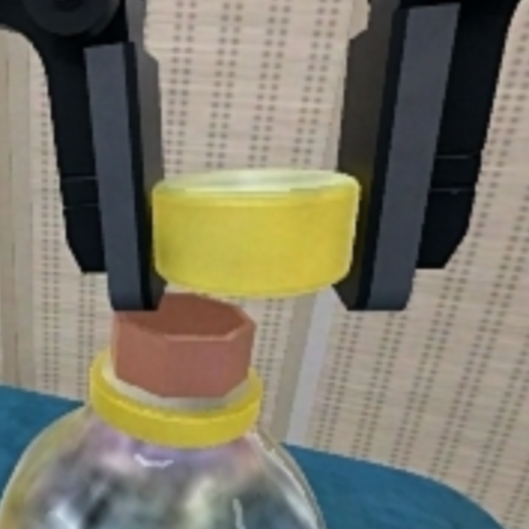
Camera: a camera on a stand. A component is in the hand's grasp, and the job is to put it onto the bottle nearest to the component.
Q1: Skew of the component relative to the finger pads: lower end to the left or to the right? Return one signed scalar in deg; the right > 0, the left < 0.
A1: -1.1
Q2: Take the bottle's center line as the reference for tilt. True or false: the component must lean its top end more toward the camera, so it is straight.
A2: False
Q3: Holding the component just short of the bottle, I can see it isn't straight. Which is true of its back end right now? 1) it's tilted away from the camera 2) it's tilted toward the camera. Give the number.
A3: 2
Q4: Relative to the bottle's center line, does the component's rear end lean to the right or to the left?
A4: left
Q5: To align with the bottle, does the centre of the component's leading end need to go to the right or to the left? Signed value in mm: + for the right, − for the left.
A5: -9.4
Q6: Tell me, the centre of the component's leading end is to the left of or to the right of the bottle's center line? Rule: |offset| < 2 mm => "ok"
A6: right
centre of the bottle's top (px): (182, 313)
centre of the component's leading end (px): (247, 268)
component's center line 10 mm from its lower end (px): (249, 204)
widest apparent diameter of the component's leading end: 195 px
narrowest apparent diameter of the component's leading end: 55 px
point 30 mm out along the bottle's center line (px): (203, 120)
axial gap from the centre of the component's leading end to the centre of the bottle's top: 8.8 mm
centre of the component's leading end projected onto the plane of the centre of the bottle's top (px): (239, 320)
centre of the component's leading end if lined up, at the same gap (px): (187, 261)
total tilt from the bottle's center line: 6.9°
